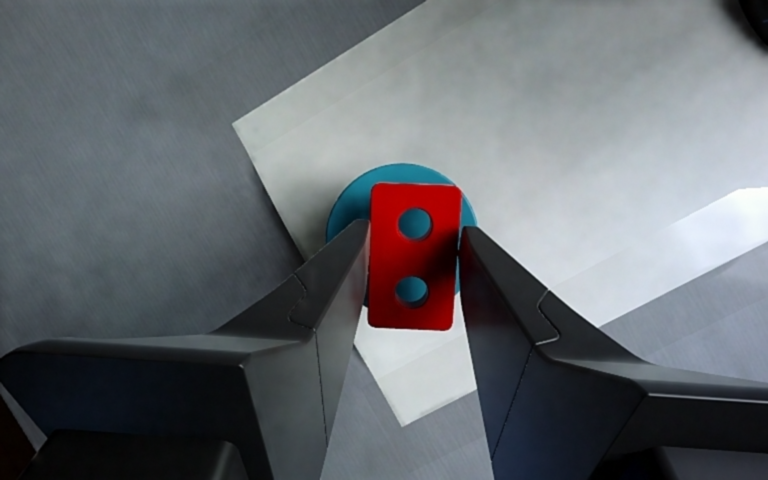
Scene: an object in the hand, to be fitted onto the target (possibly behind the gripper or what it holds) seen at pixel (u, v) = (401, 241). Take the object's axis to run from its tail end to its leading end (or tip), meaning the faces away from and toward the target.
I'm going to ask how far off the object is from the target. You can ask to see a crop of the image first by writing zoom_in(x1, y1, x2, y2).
zoom_in(260, 120, 560, 420)
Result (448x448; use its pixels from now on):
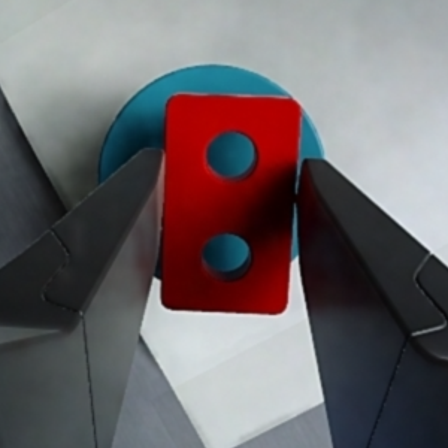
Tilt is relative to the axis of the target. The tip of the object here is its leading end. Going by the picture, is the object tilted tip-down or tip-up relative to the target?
tip-up
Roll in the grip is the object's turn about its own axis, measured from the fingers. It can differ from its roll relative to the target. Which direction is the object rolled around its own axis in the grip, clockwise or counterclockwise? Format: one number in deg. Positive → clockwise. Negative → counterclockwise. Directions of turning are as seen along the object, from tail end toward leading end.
-1
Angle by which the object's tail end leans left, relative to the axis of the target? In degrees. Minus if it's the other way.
-2
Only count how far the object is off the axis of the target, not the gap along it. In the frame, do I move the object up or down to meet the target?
up
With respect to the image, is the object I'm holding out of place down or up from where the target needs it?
down
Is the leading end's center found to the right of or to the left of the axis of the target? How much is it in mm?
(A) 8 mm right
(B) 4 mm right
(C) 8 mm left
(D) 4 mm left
B
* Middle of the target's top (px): [211, 181]
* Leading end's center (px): [227, 200]
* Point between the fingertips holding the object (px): [225, 177]
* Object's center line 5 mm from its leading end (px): [228, 206]
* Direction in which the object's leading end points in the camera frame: [0.03, -0.19, 0.98]
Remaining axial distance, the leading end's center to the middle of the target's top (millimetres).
Hard to tell when looking along the axis: about 6 to 20 mm. A look from the side would settle it.
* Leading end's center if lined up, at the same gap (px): [209, 186]
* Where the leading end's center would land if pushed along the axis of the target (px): [226, 194]
